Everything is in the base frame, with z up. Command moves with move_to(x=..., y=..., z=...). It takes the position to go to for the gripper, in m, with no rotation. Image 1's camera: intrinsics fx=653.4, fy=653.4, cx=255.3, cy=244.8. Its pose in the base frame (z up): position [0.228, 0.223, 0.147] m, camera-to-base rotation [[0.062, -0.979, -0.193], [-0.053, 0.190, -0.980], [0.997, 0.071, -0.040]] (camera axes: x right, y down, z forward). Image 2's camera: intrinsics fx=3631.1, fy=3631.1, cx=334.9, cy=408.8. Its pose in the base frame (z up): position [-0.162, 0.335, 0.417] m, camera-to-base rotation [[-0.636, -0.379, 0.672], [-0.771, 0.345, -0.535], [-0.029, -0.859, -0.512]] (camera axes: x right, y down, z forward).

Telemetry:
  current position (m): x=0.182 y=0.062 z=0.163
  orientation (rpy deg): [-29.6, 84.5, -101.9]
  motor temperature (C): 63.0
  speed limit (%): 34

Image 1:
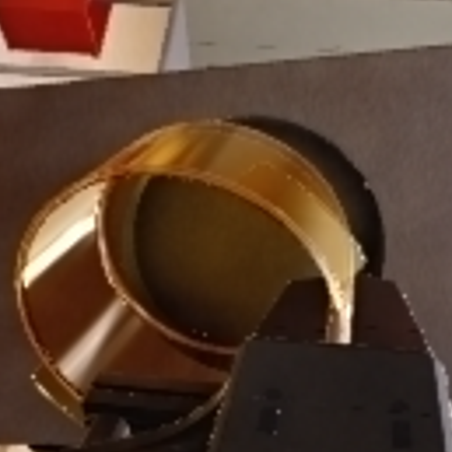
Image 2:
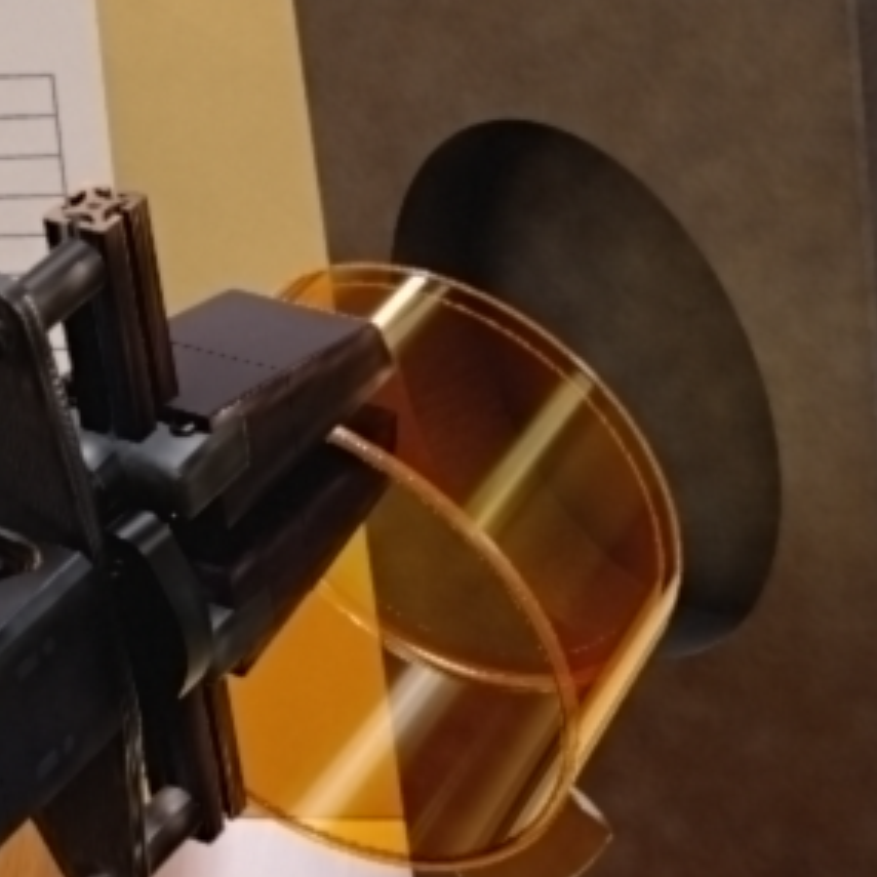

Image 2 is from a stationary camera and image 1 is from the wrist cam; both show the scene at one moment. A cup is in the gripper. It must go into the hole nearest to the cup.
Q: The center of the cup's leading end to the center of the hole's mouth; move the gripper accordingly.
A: move_to(x=0.177, y=0.041, z=0.171)
